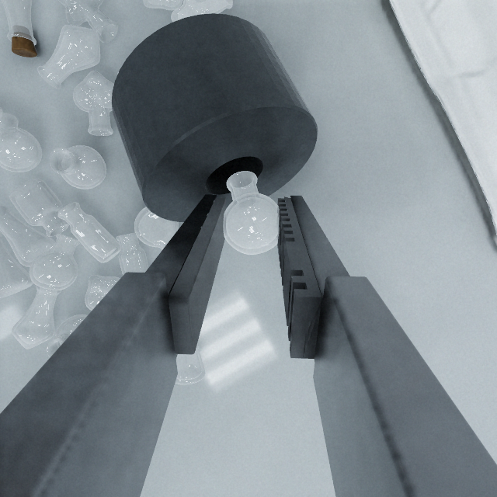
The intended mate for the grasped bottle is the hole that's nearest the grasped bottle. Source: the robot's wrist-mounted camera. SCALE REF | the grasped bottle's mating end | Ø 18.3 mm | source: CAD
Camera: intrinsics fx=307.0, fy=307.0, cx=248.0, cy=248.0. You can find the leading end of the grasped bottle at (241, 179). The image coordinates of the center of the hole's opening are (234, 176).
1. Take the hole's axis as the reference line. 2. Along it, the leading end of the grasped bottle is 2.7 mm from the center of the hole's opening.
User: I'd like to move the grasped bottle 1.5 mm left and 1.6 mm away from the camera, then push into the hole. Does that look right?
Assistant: No. Swing the grasped bottle's rear end 9° right and 7° away from the camera, pivoting on its leading end. Then make that move, and push it straight in.
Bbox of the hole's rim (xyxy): [205, 156, 263, 194]
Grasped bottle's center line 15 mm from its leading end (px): (252, 221)
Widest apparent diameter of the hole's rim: 63 px
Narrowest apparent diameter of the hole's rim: 30 px
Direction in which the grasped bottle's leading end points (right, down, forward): [-0.23, -0.91, 0.35]
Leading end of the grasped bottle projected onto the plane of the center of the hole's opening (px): (238, 172)
